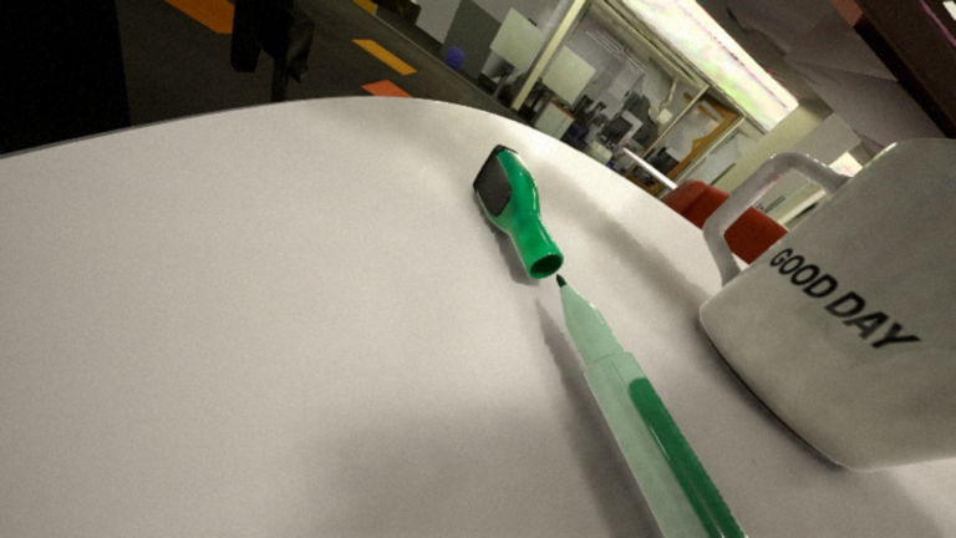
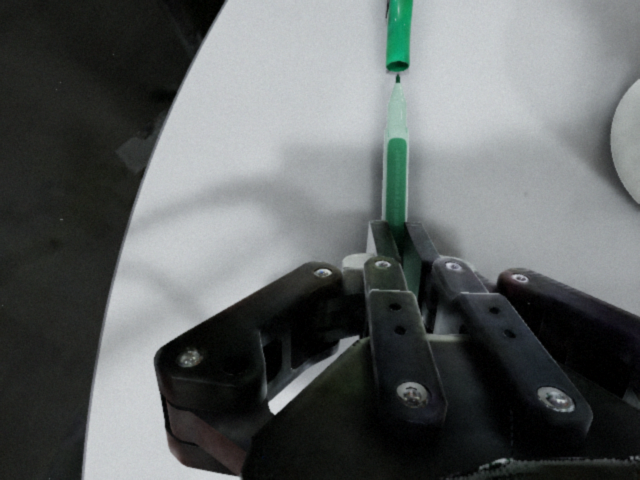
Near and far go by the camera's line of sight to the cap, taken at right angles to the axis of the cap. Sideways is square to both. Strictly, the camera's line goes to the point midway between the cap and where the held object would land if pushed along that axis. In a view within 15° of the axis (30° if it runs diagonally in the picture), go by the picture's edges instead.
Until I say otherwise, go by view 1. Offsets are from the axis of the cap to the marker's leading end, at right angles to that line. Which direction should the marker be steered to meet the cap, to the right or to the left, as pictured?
It should be steered to the left.
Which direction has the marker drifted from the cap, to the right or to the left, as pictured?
It has drifted to the right.
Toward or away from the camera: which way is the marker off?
Toward the camera
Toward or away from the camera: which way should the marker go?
Away from the camera
